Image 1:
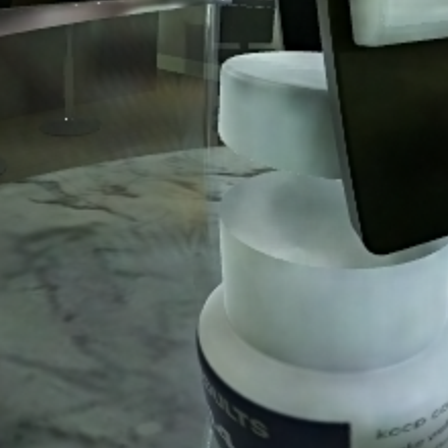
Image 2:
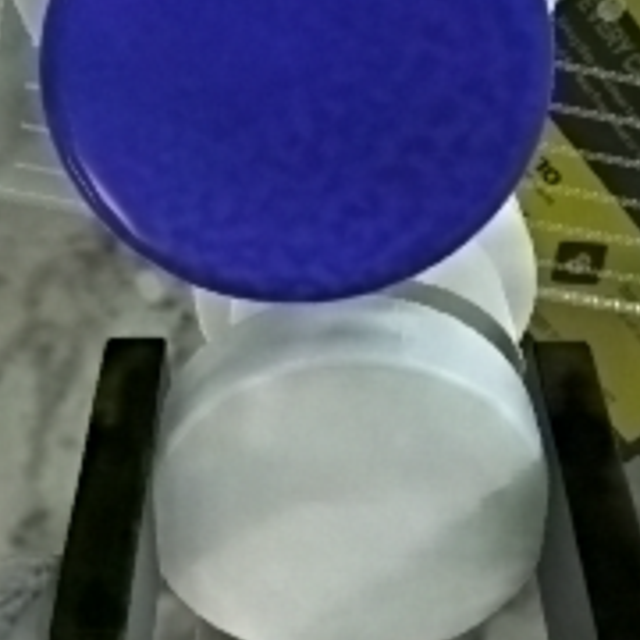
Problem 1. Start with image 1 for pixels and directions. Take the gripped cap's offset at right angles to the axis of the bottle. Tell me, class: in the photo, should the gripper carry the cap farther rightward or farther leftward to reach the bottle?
It should carry it farther leftward.
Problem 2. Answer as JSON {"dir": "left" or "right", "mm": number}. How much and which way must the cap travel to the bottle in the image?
{"dir": "left", "mm": 1.8}
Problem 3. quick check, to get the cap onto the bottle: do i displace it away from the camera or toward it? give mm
toward the camera, 5.3 mm
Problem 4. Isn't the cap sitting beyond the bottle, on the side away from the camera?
Yes
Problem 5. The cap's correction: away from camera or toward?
Toward the camera.
